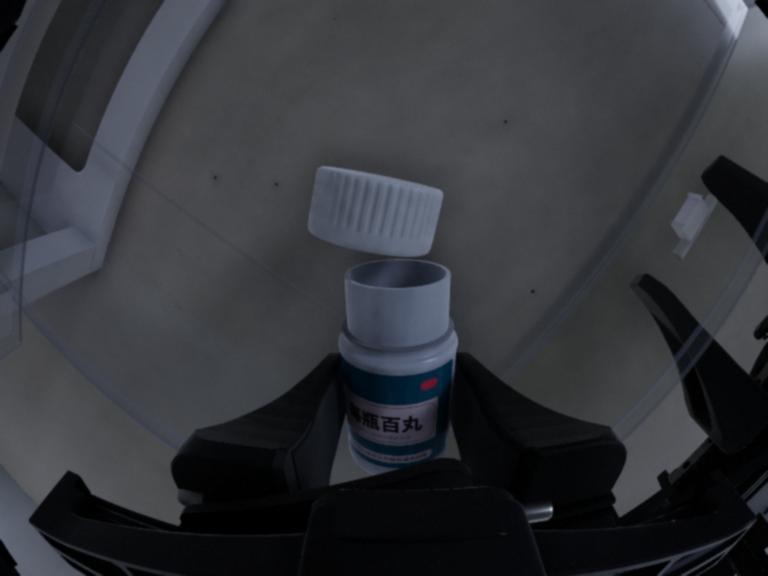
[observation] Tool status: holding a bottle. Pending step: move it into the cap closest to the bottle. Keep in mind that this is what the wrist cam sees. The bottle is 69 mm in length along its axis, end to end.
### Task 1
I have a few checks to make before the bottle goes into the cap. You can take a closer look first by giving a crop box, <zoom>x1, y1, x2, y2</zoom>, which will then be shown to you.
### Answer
<zoom>210, 110, 600, 500</zoom>
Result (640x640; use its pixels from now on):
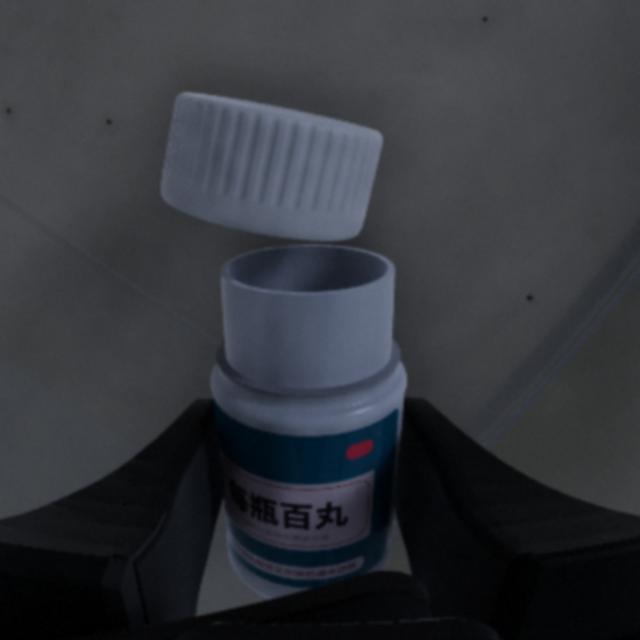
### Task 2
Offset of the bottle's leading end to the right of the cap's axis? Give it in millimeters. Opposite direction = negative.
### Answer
10.1
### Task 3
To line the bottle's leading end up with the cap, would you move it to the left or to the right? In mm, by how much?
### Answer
left, 10.1 mm
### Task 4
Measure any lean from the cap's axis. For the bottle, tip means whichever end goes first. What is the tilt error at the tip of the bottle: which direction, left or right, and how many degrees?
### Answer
Left, 13°
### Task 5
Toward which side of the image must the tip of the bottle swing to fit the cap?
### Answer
Right
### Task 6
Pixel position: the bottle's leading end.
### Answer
x=307, y=265
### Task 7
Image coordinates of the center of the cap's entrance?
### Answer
x=261, y=209
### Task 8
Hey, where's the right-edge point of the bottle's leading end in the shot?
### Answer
x=394, y=265
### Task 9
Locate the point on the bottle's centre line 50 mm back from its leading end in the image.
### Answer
x=309, y=491
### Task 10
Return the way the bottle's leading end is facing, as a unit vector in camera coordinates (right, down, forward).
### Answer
[-0.02, -0.95, -0.33]
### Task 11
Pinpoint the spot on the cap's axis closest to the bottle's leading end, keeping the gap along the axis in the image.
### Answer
x=252, y=251
